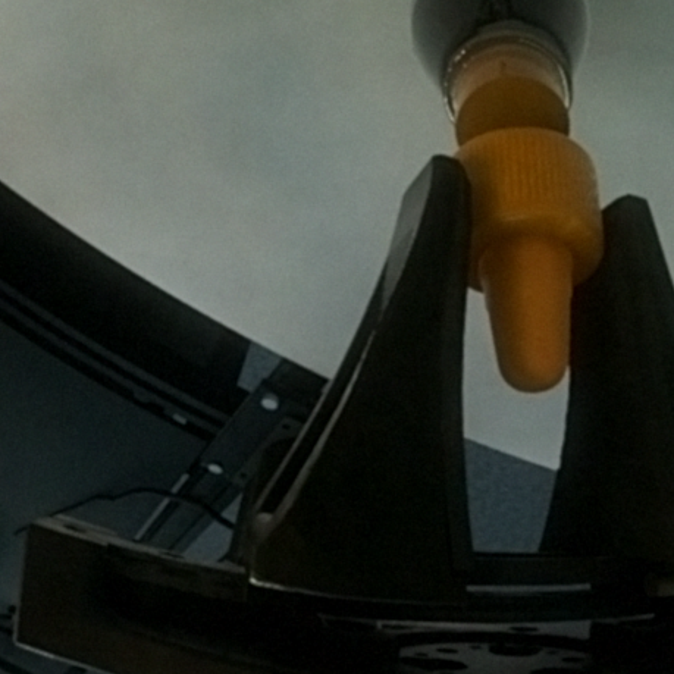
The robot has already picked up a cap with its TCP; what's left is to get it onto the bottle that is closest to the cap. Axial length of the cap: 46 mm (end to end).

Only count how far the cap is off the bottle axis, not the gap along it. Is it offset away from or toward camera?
Away

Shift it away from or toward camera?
Toward

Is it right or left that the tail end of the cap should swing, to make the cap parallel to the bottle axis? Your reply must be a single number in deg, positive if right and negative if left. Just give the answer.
2

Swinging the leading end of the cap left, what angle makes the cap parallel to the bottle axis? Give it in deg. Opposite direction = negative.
2

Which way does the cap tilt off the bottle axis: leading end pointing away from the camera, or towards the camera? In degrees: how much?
towards, 18 deg

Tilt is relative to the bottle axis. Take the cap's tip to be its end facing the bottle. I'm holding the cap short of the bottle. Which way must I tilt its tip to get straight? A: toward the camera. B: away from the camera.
B
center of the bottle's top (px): (512, 129)
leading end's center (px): (518, 179)
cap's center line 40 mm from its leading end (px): (532, 357)
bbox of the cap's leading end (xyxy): [441, 125, 595, 225]
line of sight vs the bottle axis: 28 deg
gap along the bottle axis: 13.6 mm
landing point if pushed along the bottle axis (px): (514, 147)
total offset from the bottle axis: 4.5 mm
